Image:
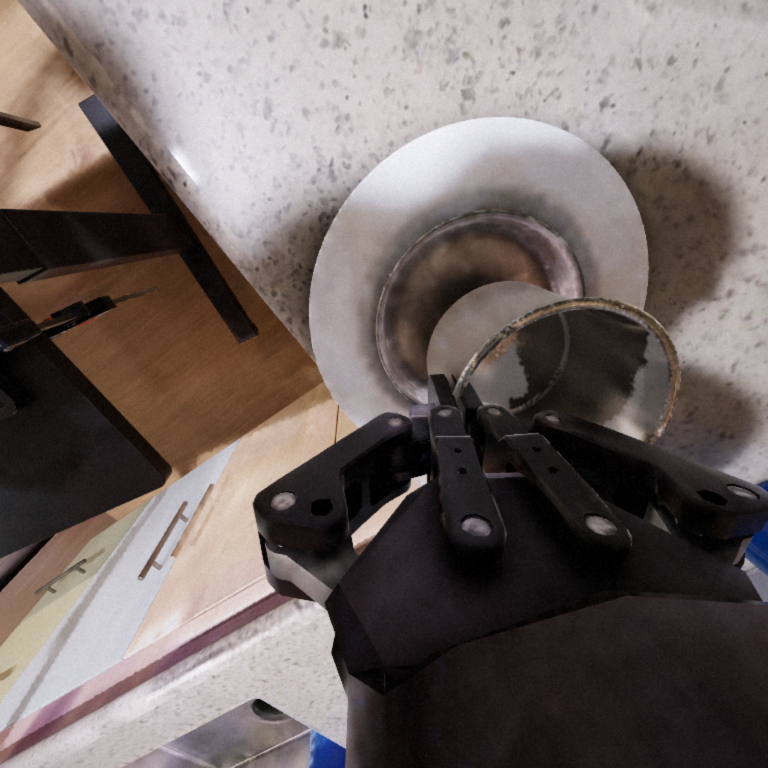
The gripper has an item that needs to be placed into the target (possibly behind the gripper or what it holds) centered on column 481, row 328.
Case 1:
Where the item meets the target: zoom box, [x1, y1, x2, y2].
[308, 60, 768, 520]
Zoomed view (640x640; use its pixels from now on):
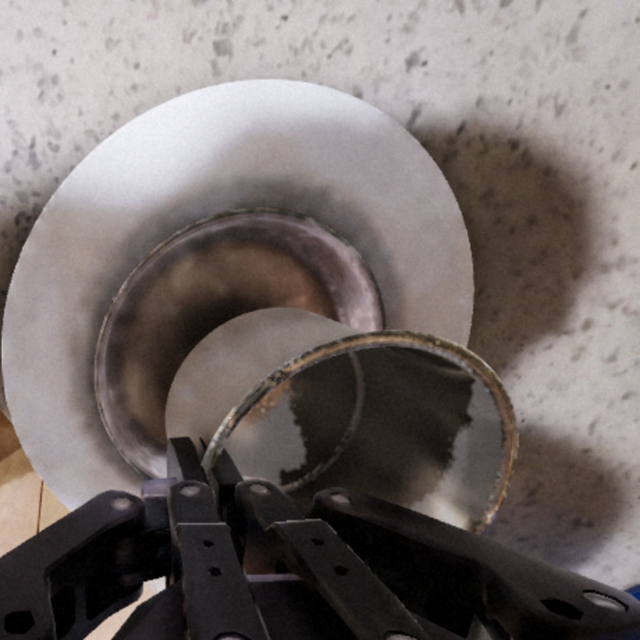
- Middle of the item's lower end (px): (263, 410)
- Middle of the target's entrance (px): (242, 373)
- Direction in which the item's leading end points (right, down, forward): [-0.06, -0.41, 0.91]
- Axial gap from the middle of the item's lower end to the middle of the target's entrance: 3.5 mm
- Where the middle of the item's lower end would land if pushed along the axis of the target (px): (260, 407)
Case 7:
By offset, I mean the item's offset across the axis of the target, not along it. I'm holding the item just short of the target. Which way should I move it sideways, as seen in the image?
Left.
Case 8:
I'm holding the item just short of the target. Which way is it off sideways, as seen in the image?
Right.
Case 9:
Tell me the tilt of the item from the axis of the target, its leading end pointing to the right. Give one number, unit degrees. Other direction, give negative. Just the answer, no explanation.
1
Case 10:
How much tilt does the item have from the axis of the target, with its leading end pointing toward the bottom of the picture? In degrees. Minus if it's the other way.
0
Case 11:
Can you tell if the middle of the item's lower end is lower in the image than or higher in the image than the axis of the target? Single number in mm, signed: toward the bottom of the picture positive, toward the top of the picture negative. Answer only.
16.6
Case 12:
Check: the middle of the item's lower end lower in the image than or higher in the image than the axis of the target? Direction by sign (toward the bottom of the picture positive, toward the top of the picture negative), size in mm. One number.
16.6
